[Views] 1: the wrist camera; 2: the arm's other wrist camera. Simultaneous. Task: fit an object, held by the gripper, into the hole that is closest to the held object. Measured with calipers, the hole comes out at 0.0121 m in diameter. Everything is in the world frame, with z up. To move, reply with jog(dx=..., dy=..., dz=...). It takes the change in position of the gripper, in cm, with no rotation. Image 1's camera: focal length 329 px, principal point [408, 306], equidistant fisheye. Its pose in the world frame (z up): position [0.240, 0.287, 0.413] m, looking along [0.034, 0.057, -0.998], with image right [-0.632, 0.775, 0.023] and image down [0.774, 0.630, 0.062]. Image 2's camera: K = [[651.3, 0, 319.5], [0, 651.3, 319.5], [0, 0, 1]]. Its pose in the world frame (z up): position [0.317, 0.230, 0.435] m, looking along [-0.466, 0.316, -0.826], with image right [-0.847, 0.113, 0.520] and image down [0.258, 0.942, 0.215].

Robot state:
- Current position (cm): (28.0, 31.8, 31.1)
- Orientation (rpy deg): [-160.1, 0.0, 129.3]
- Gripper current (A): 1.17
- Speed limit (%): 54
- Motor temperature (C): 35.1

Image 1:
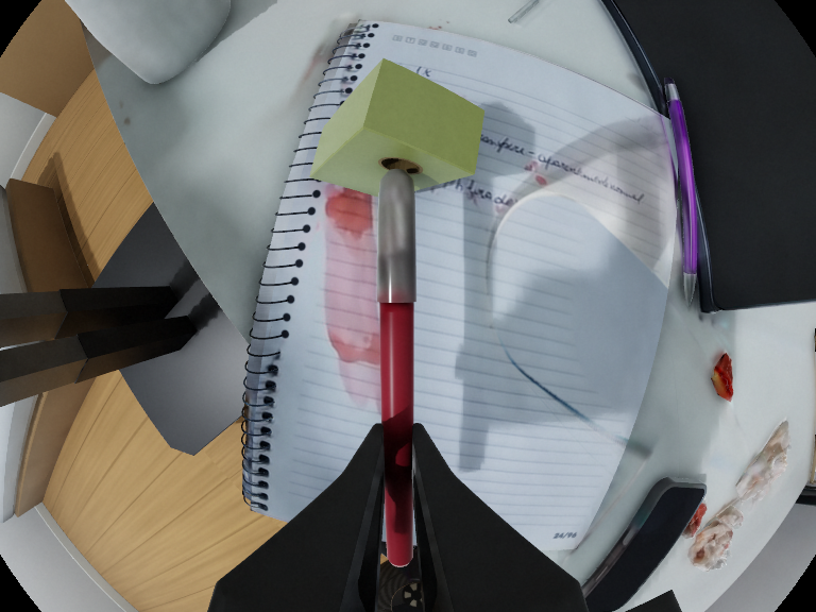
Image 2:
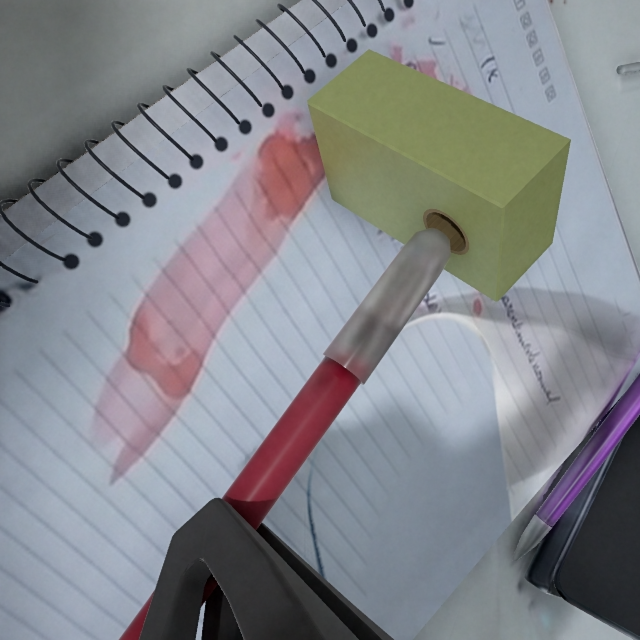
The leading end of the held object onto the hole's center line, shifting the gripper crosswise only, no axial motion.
jog(dx=0.0, dy=0.1, dz=0.0)
